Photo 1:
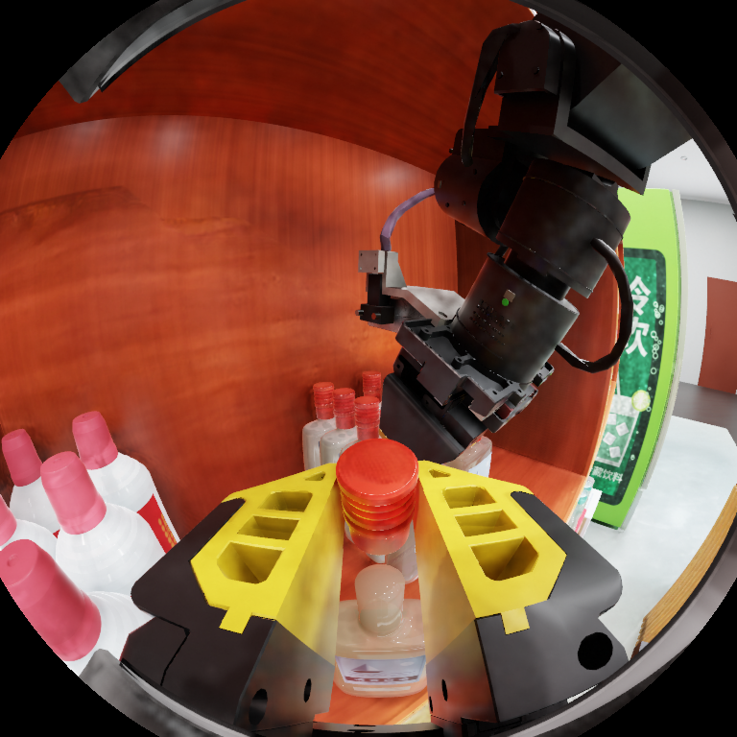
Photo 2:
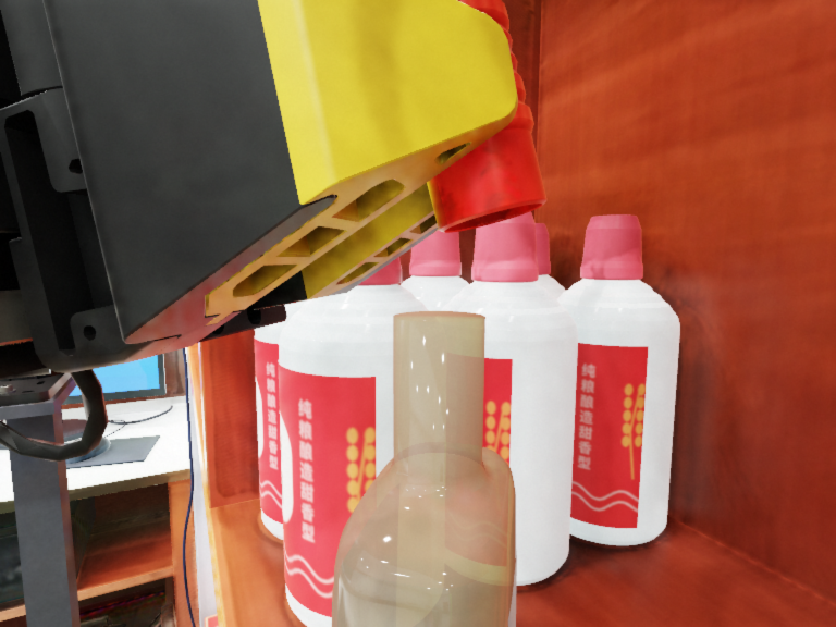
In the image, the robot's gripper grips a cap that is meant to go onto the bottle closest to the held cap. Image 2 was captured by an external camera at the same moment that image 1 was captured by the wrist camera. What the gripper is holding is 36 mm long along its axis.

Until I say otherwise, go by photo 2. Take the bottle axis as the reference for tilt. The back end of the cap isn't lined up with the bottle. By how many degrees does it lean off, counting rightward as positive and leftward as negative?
-14.8°

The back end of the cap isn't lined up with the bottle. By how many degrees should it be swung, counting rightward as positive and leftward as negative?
+14.8°

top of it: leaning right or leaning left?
left

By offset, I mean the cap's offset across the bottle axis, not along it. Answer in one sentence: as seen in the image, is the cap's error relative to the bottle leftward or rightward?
Its error is rightward.

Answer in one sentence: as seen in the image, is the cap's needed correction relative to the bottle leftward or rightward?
Its needed correction is leftward.

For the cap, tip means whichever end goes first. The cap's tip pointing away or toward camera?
toward

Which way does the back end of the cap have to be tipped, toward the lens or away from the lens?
Toward the lens

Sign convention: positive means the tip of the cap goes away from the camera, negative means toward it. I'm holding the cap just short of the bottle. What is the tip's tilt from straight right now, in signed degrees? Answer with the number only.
-2.6

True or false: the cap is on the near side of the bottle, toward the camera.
True

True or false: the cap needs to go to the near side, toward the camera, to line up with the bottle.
False

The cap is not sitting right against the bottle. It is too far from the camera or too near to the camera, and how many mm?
Too near to the camera, by 2 mm.
